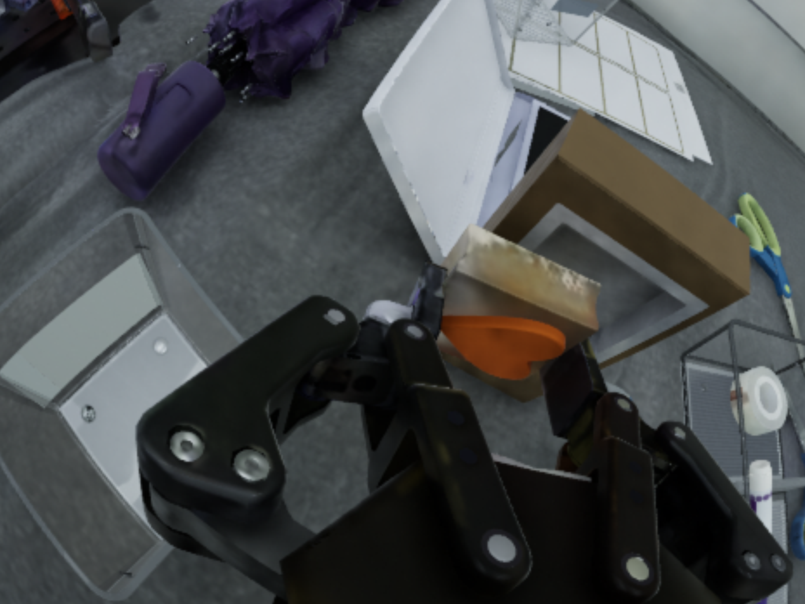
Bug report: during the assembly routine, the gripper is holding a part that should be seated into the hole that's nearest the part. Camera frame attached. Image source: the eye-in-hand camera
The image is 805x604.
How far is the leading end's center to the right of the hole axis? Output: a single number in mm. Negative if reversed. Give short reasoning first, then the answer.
Leading end at (503, 290), hole at (582, 299)
Gap along the axis ≈ 8.4 mm
Pushed straight in, it lands at (511, 273)
Its miss has a component of 75.6 px left
Scale that way ≈ 2.79 px/mm
Offset = 75.6 / 2.79 = 27.1 mm
So: -27.1

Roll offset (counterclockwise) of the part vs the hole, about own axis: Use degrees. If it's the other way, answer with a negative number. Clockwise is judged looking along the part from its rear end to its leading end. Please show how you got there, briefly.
Across its leading end, its midline runs from (441, 263) to (561, 315)
Matched to the hole, that would run from (441, 262) to (561, 315)
So it's rolled about 0°
So: 0

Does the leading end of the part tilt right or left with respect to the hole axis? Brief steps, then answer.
Leading end at (503, 290)
20 mm back along its center line: (493, 340)
If it were straight, that would be at (482, 337)
The difference has a component of 10.7 px right
At about 3.08 px/mm, that's 10.7 / 3.08 = 3.5 mm
Its rear end leans asin(3.5 / 20) = 10° that way, so its leading end points left
So: Left

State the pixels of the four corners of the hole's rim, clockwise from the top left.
(489, 292), (563, 221), (687, 305), (595, 354)

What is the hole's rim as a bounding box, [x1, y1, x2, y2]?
[489, 221, 687, 354]
